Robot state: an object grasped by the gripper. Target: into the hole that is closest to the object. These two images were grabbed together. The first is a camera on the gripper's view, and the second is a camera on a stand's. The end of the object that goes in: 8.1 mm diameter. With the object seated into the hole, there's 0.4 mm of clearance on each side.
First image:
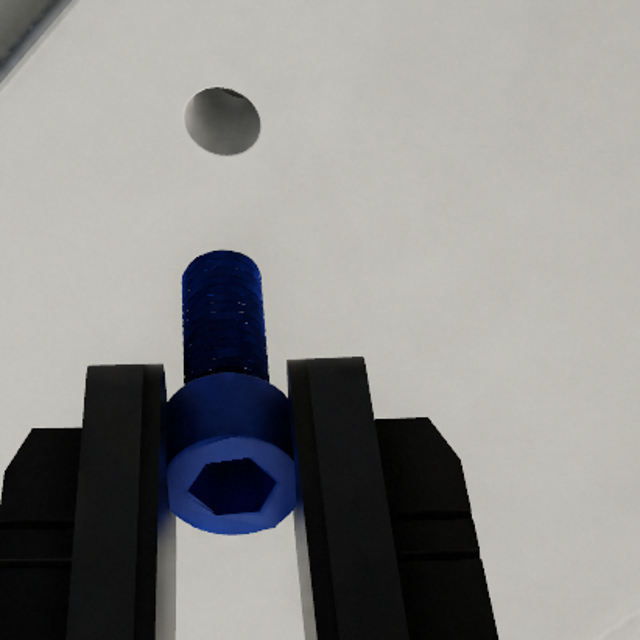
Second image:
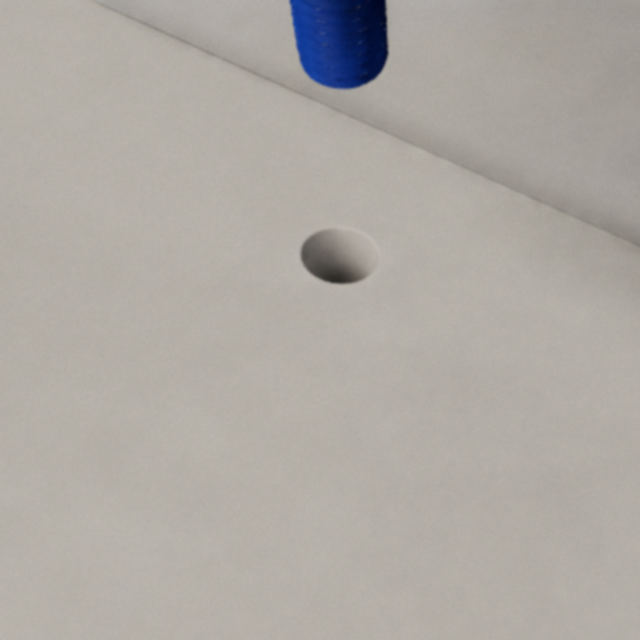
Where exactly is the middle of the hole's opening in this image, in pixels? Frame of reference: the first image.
(221, 122)

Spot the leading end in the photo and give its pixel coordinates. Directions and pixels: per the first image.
(221, 277)

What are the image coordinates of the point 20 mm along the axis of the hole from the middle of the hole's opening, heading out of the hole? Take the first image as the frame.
(186, 213)

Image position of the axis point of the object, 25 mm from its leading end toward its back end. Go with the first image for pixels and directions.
(230, 462)

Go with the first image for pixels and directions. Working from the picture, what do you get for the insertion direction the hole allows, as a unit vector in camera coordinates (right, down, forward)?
[0.27, -0.42, 0.87]

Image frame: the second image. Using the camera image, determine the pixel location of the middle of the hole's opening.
(340, 254)

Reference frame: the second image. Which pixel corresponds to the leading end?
(343, 52)

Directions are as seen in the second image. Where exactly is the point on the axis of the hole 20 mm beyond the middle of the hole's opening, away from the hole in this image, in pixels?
(337, 110)

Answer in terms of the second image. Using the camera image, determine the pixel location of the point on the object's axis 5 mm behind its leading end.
(338, 10)

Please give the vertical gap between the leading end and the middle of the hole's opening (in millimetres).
30.7 mm

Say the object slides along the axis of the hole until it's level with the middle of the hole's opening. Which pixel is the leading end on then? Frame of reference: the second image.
(346, 291)

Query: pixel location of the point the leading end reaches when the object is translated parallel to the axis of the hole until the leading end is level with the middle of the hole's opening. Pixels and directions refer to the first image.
(271, 128)

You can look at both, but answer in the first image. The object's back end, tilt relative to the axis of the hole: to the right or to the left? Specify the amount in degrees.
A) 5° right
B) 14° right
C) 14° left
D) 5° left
B

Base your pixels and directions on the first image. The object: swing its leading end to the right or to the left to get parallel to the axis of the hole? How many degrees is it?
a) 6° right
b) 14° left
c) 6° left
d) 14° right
d

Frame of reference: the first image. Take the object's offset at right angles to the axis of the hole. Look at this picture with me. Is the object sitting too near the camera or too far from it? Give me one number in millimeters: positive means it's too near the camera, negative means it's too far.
+1.6 mm

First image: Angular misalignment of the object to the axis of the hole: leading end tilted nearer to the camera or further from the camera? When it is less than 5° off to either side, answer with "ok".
ok
